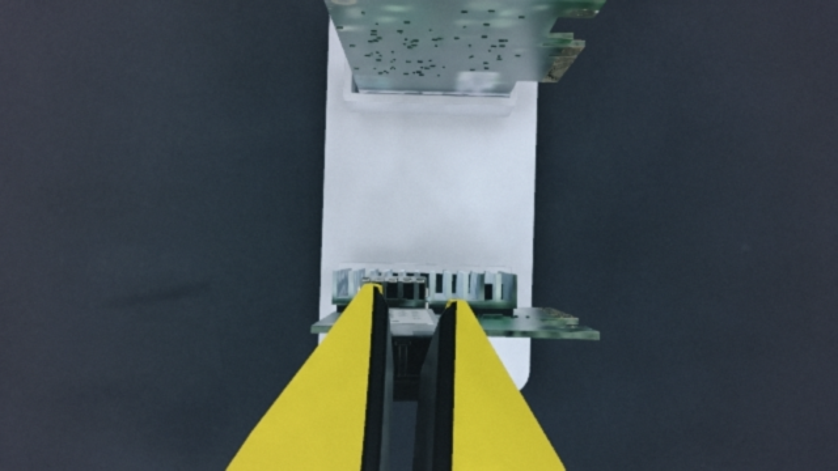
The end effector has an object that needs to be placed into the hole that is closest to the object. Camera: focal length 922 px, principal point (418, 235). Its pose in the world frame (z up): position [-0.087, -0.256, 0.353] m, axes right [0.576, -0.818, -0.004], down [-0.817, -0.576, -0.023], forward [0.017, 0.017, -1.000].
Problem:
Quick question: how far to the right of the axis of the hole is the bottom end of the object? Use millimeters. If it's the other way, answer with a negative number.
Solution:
+1.6

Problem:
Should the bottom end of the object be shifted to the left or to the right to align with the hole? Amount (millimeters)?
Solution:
1.6 mm left

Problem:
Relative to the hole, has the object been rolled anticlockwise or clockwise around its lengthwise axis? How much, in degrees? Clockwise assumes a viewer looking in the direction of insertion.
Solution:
0 deg

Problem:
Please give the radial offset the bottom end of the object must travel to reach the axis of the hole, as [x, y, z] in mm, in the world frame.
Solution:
[2.8, 3.9, 0.0]

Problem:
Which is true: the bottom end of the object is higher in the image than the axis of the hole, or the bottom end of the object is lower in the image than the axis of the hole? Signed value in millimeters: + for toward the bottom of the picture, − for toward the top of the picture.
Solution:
+4.6

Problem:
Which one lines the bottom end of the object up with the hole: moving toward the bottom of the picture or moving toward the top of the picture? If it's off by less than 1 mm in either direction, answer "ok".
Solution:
Up

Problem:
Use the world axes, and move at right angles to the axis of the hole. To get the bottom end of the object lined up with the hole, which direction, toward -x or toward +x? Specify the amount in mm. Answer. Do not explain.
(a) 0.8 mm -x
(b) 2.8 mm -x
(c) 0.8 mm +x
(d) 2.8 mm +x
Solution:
d

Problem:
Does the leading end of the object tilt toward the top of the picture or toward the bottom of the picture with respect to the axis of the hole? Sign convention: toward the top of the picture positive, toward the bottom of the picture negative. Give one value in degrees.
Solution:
+1

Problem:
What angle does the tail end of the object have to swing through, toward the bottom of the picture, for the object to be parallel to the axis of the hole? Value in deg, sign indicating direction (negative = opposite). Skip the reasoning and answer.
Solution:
-1

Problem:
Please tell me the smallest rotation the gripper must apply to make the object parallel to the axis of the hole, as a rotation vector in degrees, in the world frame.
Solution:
[-2, 0, 0]

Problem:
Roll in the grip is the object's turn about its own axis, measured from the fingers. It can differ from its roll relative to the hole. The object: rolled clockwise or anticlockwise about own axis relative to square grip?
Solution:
Anticlockwise
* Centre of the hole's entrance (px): (392, 304)
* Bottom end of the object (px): (399, 328)
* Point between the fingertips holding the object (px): (411, 323)
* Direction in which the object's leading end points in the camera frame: [-0.03, 0.01, 1.00]
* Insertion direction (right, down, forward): [0.00, 0.02, 1.00]
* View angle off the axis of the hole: 3 deg
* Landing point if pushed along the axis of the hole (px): (399, 325)
